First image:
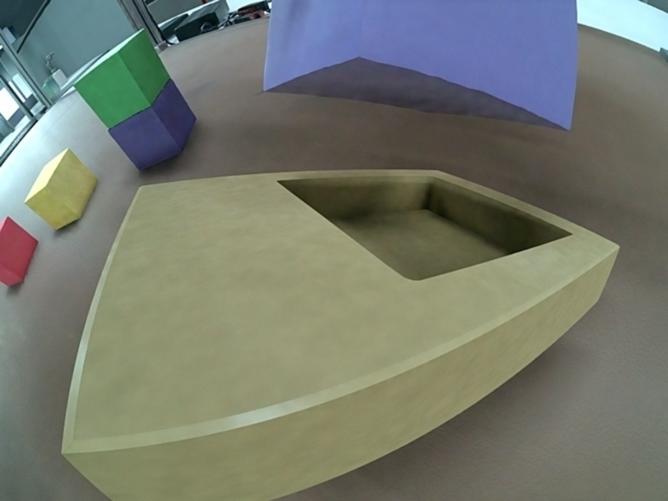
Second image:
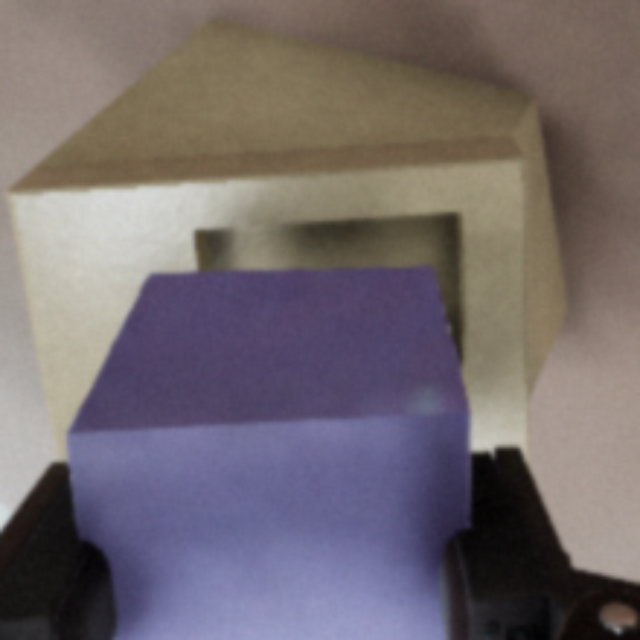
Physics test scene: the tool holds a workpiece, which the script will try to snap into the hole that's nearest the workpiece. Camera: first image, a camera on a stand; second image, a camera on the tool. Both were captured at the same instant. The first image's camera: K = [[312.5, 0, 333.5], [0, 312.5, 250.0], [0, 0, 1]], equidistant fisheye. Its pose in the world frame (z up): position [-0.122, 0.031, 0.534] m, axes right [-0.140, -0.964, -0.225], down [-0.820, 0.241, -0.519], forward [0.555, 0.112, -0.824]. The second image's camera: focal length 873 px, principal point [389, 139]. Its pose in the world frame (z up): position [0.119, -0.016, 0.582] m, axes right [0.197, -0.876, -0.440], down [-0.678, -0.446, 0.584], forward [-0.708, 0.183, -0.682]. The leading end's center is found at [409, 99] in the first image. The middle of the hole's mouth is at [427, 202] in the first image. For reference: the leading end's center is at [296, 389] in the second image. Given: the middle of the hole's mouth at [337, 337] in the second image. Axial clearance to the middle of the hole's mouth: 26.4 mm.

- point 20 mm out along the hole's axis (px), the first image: [437, 128]
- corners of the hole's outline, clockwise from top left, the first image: [275, 180], [432, 175], [574, 234], [409, 283]
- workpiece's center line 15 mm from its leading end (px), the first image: [414, 42]
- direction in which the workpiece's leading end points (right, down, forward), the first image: [-0.08, 0.92, 0.39]
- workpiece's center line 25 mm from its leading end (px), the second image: [290, 459]
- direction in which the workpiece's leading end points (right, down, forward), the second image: [-0.06, -0.25, 0.97]
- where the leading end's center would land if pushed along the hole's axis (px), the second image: [303, 330]
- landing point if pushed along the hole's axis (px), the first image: [397, 201]

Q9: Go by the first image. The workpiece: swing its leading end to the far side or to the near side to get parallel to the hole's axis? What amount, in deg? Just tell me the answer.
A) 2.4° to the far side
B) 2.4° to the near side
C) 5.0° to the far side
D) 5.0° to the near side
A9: A

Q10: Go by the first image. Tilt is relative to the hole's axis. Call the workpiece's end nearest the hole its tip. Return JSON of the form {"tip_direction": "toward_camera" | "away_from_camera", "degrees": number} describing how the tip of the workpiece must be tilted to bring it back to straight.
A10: {"tip_direction": "away_from_camera", "degrees": 2.4}

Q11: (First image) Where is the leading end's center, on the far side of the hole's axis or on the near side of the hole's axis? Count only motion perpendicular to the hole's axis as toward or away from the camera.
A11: near side

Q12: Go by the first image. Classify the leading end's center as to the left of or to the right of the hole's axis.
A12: left

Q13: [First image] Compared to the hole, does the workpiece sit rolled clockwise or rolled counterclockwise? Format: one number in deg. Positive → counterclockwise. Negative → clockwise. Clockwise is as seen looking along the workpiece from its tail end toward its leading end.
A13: -3.2
